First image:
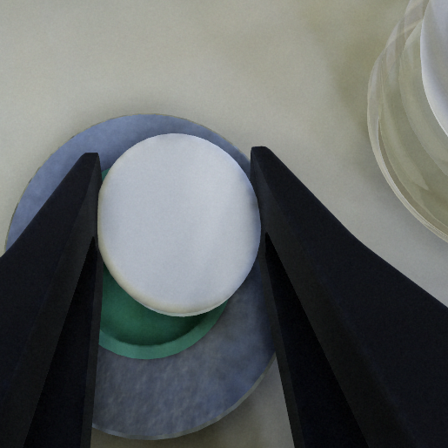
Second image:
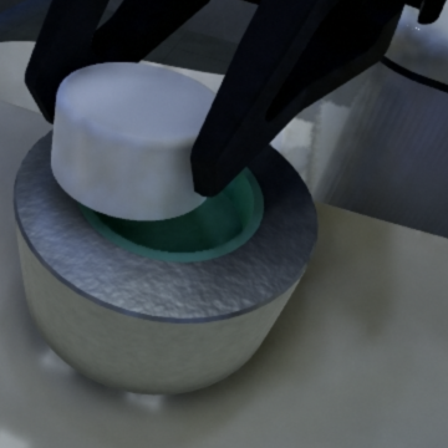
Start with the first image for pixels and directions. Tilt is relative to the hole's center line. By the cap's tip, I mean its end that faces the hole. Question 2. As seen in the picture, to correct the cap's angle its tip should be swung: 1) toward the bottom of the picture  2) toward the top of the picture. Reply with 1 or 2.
1

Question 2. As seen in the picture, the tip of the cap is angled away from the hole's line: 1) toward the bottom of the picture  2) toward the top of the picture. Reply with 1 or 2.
2

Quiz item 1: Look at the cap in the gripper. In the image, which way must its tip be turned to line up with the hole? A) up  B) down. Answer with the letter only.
B

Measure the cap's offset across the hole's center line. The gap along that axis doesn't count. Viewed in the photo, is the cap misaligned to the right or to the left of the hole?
Right

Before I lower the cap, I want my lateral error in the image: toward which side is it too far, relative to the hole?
The right.

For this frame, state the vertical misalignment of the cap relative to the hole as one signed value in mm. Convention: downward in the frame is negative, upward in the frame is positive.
+3 mm
